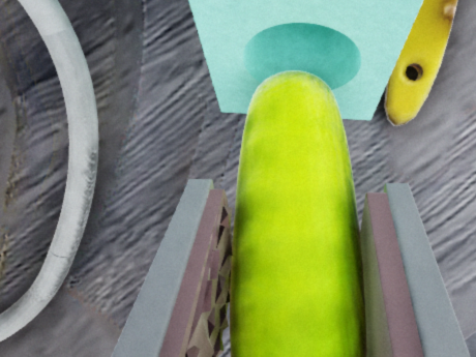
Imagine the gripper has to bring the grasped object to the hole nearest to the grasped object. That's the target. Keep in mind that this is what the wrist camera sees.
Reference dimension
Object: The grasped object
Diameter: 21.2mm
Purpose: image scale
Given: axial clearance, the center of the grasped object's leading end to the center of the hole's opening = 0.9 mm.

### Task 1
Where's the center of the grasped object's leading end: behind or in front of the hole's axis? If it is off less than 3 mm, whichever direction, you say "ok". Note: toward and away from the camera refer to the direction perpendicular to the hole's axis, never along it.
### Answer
behind
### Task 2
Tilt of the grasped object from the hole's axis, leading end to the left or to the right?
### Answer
left
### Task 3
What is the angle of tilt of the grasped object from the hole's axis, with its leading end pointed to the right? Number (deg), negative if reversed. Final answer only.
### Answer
-4
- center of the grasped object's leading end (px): [293, 83]
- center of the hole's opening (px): [301, 63]
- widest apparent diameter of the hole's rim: 118 px
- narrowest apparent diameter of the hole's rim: 71 px
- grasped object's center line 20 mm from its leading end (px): [295, 175]
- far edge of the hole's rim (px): [299, 93]
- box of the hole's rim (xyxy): [243, 22, 361, 93]
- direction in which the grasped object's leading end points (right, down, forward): [-0.03, -0.87, 0.49]
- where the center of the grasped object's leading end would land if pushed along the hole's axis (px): [293, 79]
